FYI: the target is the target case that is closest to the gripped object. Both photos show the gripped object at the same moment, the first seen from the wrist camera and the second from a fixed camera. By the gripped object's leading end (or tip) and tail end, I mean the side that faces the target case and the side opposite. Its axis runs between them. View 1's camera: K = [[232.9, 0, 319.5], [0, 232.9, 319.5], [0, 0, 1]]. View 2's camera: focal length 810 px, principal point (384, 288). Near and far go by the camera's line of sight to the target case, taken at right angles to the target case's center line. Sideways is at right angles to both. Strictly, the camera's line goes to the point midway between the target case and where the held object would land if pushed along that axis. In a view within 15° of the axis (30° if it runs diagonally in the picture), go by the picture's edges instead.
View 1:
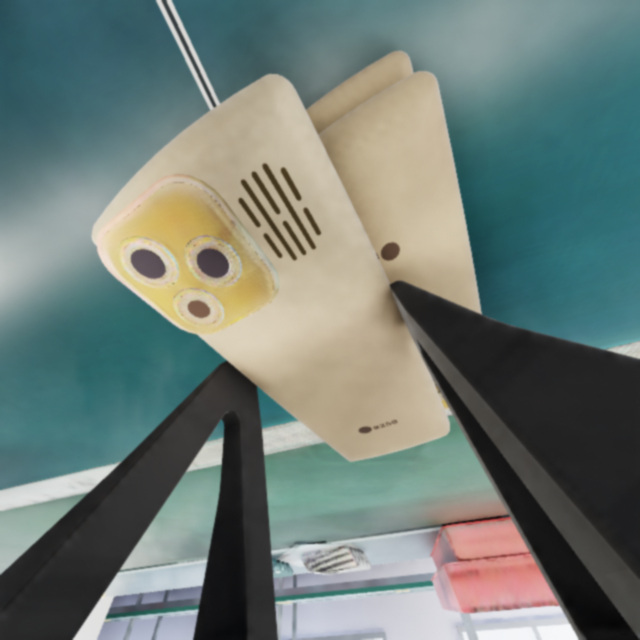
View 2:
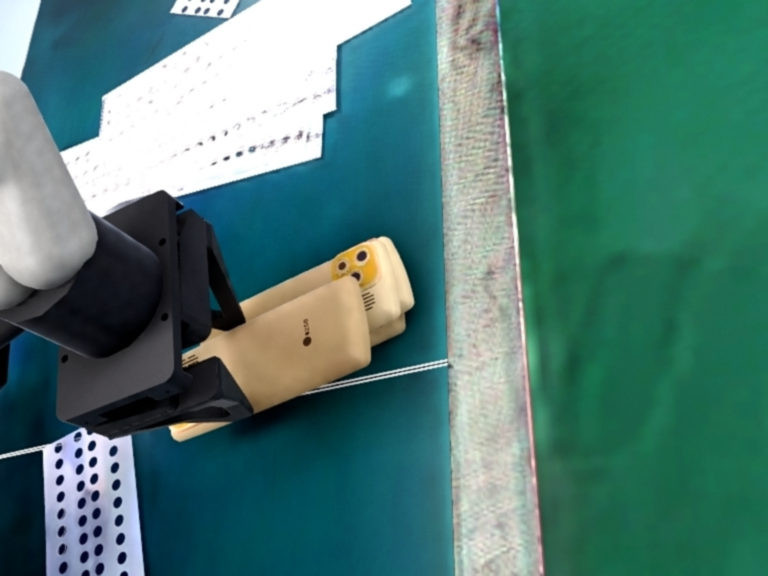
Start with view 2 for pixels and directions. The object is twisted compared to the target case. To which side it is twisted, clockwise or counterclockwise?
Clockwise

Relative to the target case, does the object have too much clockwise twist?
Yes.

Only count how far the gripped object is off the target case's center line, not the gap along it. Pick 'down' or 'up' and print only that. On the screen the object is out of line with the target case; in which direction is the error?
down
